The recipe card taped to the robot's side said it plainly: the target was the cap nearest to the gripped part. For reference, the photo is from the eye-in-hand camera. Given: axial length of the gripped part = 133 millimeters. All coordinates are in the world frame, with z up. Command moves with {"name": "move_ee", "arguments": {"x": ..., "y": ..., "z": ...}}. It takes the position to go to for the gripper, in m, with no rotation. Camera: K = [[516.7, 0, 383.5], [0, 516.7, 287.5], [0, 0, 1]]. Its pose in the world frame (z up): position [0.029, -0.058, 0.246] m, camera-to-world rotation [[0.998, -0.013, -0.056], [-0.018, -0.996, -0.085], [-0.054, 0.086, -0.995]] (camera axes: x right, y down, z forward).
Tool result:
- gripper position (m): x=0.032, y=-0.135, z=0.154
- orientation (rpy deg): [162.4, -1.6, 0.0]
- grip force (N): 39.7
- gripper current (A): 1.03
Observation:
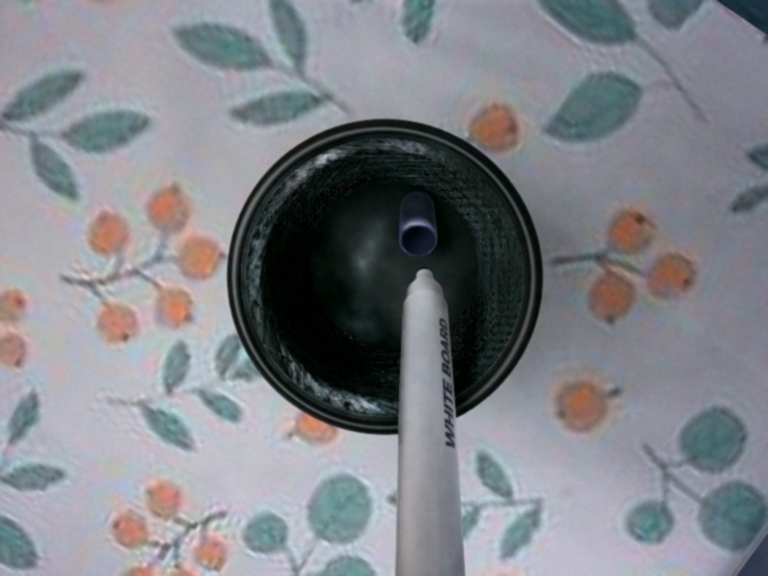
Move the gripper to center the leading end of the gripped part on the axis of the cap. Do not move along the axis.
{"name": "move_ee", "arguments": {"x": 0.030, "y": -0.133, "z": 0.155}}
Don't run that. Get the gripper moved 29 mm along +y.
{"name": "move_ee", "arguments": {"x": 0.032, "y": -0.106, "z": 0.154}}
